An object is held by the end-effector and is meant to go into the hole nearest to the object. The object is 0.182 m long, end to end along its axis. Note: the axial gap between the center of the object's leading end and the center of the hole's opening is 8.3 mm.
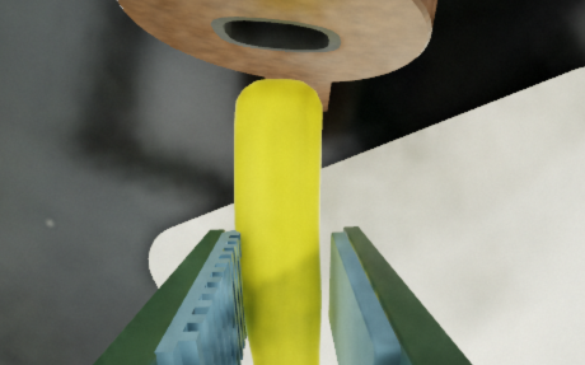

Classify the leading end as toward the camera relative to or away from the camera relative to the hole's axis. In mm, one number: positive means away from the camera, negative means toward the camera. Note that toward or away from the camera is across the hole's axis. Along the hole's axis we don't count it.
0.4
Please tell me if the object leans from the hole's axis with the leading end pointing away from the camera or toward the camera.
Away
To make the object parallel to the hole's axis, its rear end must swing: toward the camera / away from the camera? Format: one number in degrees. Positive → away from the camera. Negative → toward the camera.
13.3
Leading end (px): [274, 81]
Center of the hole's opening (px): [276, 36]
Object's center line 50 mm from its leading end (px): [286, 304]
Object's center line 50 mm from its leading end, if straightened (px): [257, 295]
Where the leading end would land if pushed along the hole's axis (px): [277, 37]
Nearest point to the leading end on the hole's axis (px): [273, 80]
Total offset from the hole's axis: 0.5 mm
